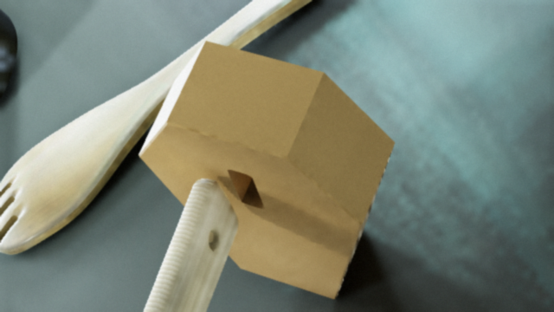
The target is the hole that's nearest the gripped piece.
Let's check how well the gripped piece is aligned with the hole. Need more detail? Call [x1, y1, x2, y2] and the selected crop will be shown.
[90, 62, 340, 312]
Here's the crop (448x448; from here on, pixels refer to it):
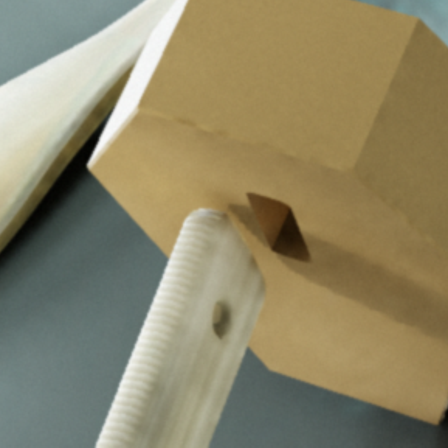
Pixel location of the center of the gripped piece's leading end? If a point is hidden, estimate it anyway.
(233, 242)
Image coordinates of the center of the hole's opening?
(280, 228)
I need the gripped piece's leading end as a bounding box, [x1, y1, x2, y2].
[198, 202, 267, 280]
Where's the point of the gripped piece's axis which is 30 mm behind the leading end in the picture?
(174, 380)
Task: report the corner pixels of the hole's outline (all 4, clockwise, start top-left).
(244, 190), (289, 203), (314, 265), (271, 252)
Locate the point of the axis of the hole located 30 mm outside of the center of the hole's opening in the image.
(213, 379)
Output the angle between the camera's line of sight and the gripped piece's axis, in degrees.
59 degrees
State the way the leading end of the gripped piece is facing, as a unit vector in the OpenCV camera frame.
[0.31, -0.77, 0.56]
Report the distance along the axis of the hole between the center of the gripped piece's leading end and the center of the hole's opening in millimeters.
3.7 mm
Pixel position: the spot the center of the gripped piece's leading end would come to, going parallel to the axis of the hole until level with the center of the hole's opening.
(241, 224)
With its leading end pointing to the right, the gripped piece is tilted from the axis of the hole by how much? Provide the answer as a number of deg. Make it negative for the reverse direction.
-1
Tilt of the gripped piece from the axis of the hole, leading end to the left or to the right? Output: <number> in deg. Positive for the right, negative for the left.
-1
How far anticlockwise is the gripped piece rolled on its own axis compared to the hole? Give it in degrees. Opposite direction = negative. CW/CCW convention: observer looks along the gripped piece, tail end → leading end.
13
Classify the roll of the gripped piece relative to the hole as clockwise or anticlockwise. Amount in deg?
anticlockwise, 13 degrees
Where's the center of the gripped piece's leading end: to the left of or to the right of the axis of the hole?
left
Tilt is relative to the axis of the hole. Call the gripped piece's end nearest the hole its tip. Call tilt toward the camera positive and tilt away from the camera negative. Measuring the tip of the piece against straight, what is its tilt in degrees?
-13°
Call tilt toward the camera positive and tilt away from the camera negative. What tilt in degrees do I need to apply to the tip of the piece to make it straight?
+13°
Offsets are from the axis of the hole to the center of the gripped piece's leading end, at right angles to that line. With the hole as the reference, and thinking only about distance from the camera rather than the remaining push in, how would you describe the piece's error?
Further from the camera than the target
